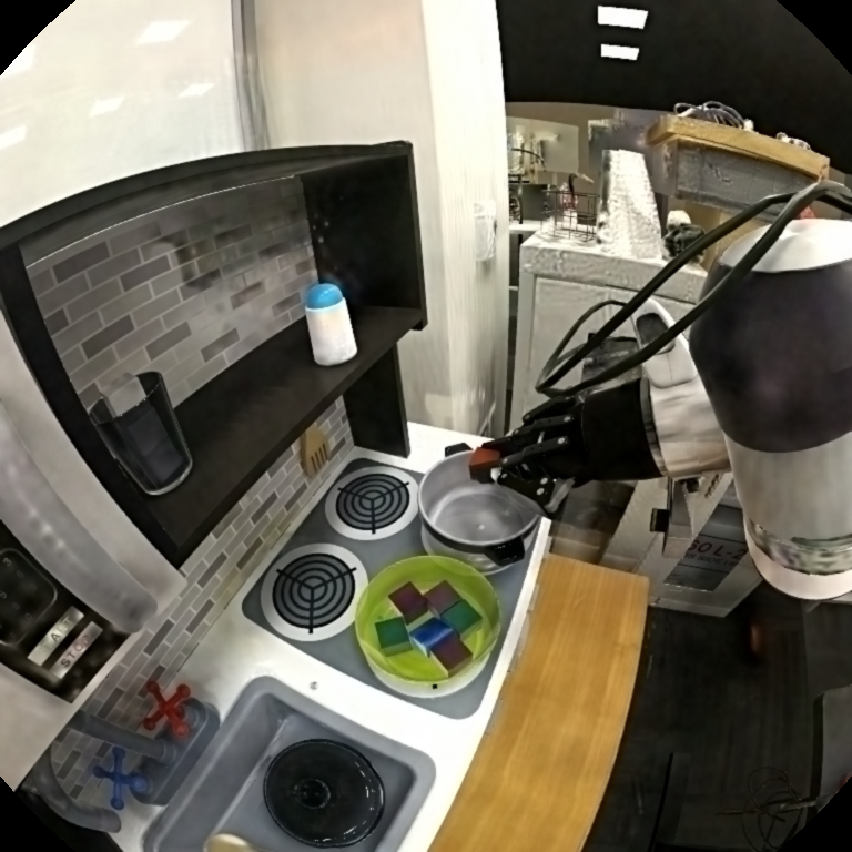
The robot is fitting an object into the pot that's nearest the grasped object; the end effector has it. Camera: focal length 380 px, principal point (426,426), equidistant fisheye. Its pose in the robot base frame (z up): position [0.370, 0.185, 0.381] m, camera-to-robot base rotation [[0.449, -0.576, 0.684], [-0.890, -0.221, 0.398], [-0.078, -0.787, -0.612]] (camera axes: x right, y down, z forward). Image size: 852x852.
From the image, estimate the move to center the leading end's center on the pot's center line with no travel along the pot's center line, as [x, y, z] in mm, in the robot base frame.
[-22.9, -2.7, 0.0]

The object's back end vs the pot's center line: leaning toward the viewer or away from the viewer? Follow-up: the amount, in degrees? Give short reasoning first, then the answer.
If it were straight, the object would be seen about 45° from end-on
It's seen about 37° from end-on
Its back end leans 45 - 37 = 8° toward the viewer, so its leading end points away from the viewer
Answer: 8° toward

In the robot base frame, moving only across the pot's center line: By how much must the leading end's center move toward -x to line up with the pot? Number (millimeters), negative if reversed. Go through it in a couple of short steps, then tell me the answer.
Move to the right ≈ -4.8 mm, along [0.32, -0.95, 0.00]
Move away from the viewer ≈ -22.6 mm, along [0.95, 0.32, 0.00]
x: -4.8 × 0.32 + -22.6 × 0.95 = -23.0 mm
Answer: 23.0

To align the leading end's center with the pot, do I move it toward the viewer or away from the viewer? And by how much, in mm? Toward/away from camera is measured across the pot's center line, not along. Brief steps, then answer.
Leading end at (486,473), pot at (480,491)
Gap along the axis ≈ 3.4 mm
Pushed straight in, it lands at (486,475)
Its miss has a component of 16.4 px away from the viewer
Scale that way ≈ 0.73 px/mm
Offset = 16.4 / 0.73 = 22.5 mm
Answer: 22.5 mm toward

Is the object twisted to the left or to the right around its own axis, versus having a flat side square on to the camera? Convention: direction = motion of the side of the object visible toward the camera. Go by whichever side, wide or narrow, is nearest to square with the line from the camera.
left

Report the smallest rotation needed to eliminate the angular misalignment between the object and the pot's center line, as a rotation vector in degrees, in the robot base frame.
[2, 9, 0]

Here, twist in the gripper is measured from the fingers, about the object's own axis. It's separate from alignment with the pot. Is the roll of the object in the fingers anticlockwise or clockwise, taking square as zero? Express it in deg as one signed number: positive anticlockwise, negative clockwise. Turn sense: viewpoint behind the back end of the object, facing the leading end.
0

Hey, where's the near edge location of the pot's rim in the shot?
(478,541)

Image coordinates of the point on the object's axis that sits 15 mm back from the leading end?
(485,463)

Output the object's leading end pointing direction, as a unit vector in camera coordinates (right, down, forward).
[0.19, 0.69, 0.70]

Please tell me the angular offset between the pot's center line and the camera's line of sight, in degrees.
42

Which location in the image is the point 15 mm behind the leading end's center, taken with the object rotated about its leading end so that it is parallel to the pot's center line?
(486,462)
